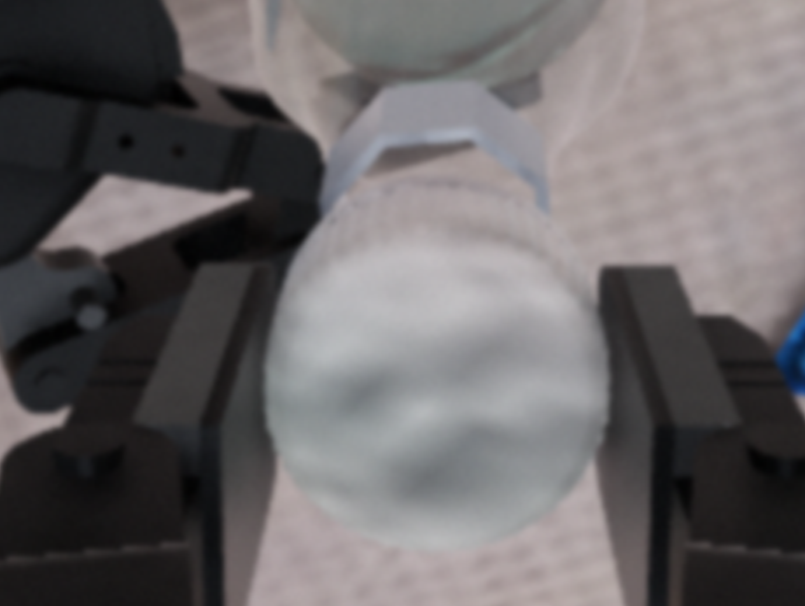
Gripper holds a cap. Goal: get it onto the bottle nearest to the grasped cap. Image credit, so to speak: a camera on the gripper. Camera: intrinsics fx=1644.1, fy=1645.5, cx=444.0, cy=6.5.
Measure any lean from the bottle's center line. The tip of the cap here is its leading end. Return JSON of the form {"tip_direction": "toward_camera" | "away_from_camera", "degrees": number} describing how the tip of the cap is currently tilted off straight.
{"tip_direction": "away_from_camera", "degrees": 8}

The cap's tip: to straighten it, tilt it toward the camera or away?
Toward, by 8°.

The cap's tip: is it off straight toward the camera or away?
Away, by 8°.

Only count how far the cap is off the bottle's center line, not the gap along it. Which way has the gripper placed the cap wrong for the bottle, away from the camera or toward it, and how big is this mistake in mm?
Away from the camera, 2 mm.
